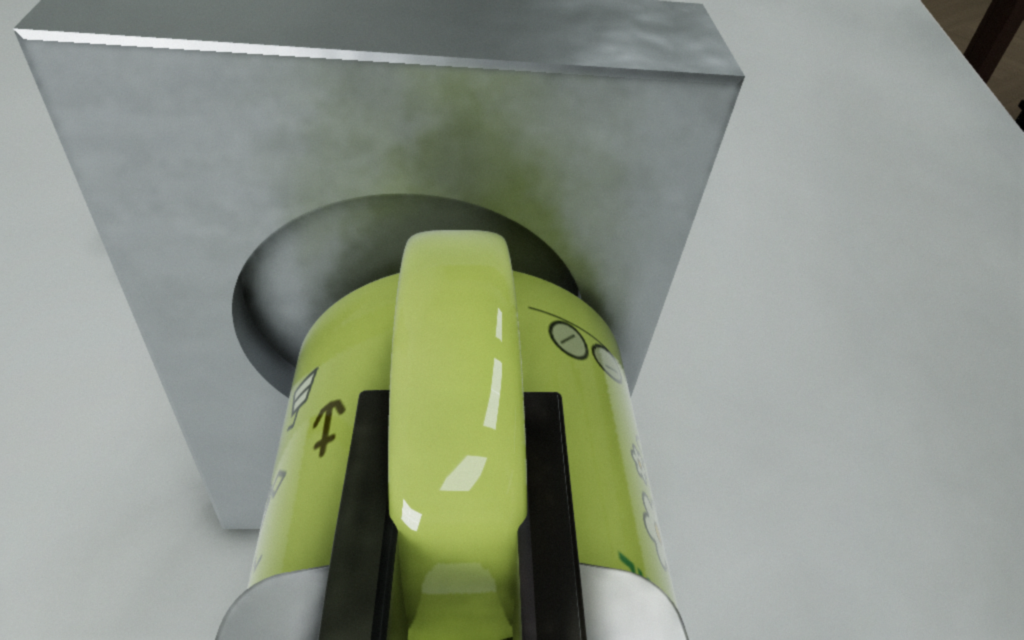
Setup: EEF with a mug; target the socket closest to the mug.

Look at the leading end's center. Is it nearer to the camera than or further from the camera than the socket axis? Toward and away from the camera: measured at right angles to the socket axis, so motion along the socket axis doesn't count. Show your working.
Leading end at [462, 383], socket at [412, 334]
Gap along the axis ≈ 2.7 mm
Pushed straight in, it lands at [462, 375]
Its miss has a component of 39.7 px further from the camera
Scale that way ≈ 2.56 px/mm
Offset = 39.7 / 2.56 = 15.5 mm
Final answer: Further
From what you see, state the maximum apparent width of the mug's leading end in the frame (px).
322 px
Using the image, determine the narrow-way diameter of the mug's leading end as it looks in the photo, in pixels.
206 px
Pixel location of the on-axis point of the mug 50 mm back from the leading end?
[462, 567]
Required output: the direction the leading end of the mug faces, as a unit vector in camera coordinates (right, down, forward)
[-0.05, -0.72, 0.69]
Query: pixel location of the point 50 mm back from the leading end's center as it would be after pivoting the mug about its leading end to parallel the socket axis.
[464, 567]
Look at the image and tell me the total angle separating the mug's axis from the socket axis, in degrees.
1°
